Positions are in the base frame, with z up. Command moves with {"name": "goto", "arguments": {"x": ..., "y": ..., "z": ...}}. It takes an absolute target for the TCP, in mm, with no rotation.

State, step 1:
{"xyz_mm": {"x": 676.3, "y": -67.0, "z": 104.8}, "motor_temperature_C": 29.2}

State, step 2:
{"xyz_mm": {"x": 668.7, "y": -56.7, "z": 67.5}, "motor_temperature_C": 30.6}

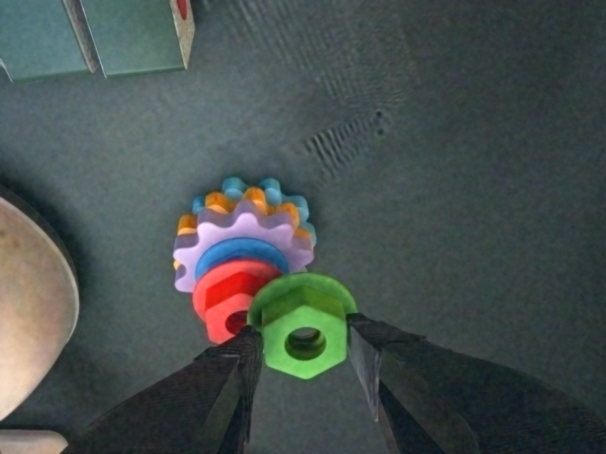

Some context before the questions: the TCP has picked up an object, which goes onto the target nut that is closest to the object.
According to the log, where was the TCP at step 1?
{"x": 676.3, "y": -67.0, "z": 104.8}
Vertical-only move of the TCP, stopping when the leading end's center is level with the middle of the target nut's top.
{"name": "goto", "arguments": {"x": 668.7, "y": -56.7, "z": 62.8}}
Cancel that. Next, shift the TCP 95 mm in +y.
{"name": "goto", "arguments": {"x": 668.7, "y": 38.3, "z": 67.5}}
